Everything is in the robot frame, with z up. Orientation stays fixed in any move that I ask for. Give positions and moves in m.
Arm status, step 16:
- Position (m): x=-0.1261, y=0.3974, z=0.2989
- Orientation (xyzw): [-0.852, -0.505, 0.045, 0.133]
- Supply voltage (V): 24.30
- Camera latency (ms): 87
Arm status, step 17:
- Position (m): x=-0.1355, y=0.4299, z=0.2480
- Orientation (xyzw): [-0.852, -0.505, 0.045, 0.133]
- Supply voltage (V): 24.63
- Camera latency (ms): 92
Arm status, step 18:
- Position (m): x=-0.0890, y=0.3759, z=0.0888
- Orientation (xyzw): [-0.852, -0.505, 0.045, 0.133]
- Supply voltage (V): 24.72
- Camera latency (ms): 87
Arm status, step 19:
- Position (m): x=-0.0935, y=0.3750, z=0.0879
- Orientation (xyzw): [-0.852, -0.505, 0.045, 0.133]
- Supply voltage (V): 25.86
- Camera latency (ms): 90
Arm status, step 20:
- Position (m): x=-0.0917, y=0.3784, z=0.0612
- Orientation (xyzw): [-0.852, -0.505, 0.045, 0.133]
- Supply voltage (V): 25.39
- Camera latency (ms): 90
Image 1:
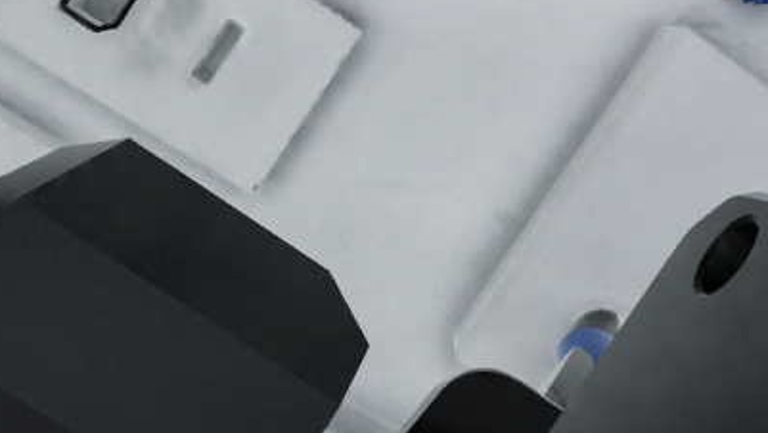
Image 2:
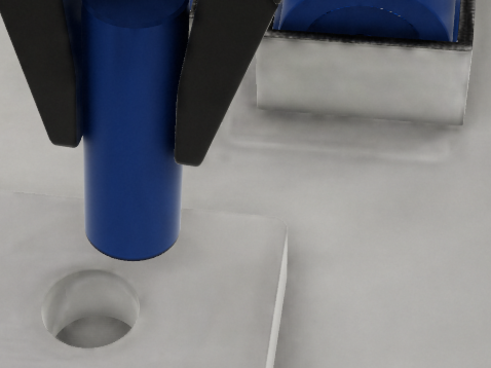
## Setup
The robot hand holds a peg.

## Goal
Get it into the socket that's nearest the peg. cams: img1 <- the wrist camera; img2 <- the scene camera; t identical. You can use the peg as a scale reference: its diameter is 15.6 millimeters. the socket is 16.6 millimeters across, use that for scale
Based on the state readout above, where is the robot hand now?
x=-0.0917, y=0.3784, z=0.0612

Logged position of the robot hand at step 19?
x=-0.0935, y=0.3750, z=0.0879

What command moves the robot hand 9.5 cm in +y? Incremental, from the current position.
x=0.0000, y=0.0950, z=0.0000
